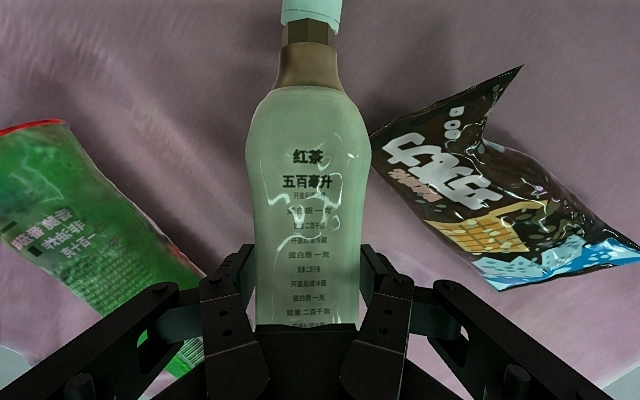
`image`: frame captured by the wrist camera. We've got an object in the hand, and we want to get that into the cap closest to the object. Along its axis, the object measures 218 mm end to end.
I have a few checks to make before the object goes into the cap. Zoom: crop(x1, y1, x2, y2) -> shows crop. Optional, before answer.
crop(180, 0, 440, 260)
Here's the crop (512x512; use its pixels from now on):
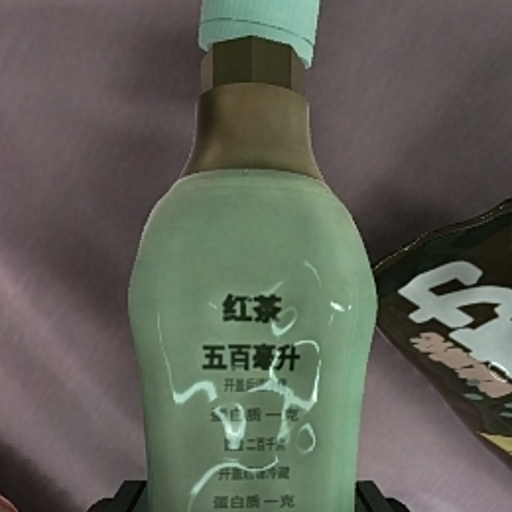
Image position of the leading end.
[252, 63]
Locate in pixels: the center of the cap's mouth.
[255, 56]
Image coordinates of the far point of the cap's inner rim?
[253, 65]
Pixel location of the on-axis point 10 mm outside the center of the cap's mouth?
[250, 96]
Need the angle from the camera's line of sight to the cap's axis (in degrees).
80
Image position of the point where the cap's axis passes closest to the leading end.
[252, 75]
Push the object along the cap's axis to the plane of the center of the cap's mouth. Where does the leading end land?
[255, 41]
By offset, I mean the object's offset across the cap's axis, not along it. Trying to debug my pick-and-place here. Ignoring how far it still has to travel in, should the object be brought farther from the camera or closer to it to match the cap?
Farther
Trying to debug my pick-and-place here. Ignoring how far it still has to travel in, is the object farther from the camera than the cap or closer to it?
Closer
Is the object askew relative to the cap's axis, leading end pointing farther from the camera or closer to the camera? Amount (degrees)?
16 deg farther
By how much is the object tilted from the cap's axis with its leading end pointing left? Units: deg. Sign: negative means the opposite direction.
7
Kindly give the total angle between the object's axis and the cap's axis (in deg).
17
